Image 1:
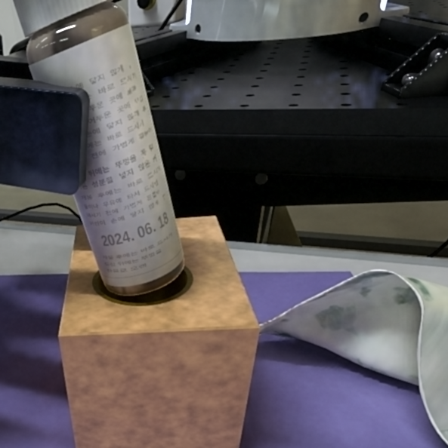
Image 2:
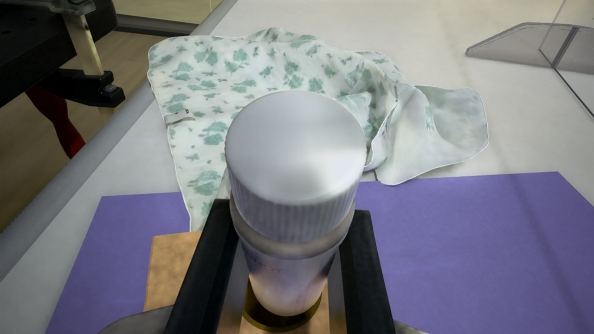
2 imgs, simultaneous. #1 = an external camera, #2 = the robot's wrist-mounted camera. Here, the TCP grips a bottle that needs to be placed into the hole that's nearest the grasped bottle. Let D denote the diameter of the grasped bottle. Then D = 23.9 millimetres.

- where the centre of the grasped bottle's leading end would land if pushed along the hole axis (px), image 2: (287, 283)
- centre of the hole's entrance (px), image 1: (141, 278)
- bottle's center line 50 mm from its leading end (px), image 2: (291, 218)
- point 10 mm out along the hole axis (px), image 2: (279, 271)

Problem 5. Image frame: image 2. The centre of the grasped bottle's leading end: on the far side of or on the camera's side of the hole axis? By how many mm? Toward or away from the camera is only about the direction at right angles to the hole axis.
far side, 2 mm

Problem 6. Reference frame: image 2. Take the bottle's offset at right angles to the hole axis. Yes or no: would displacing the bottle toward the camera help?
Yes
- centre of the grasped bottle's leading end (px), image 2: (287, 279)
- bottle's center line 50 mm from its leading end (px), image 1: (91, 89)
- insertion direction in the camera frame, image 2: [-0.06, 0.73, 0.68]
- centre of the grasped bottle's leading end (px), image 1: (145, 276)

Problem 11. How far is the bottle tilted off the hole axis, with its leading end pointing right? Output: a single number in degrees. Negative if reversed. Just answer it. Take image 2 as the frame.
1
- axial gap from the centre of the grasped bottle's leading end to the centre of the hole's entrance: 3 mm
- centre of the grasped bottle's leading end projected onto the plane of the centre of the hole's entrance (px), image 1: (145, 284)
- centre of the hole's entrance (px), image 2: (278, 287)
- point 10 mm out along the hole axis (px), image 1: (141, 248)

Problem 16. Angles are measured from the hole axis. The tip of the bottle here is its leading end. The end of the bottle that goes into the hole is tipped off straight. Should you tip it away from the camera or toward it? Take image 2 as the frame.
toward

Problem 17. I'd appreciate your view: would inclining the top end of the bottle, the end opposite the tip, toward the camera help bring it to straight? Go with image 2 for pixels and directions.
No
